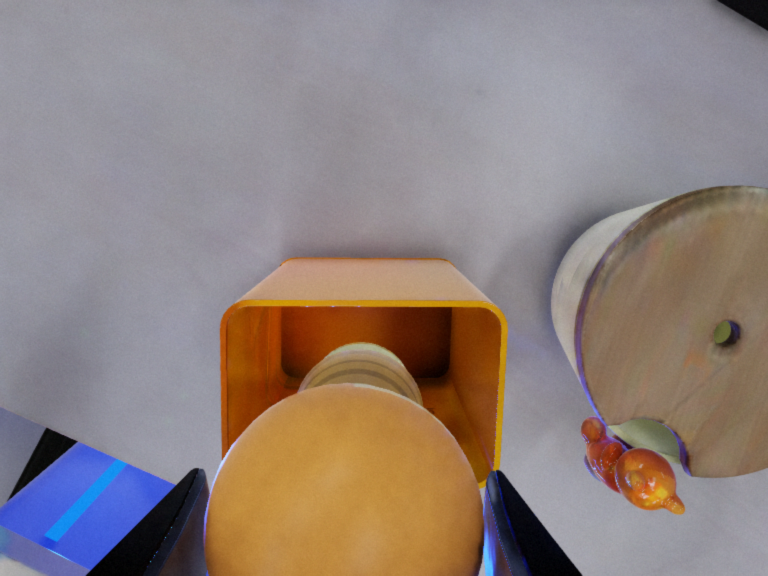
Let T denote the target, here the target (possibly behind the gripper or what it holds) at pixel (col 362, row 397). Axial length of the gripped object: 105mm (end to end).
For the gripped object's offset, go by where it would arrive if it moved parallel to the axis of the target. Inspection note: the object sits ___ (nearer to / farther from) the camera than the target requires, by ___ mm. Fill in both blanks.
Nearer to, 2 mm
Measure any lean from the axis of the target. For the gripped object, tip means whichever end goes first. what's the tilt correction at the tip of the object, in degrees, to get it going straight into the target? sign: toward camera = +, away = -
+4°
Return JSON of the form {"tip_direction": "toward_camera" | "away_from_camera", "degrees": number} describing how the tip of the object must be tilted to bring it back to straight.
{"tip_direction": "toward_camera", "degrees": 4}
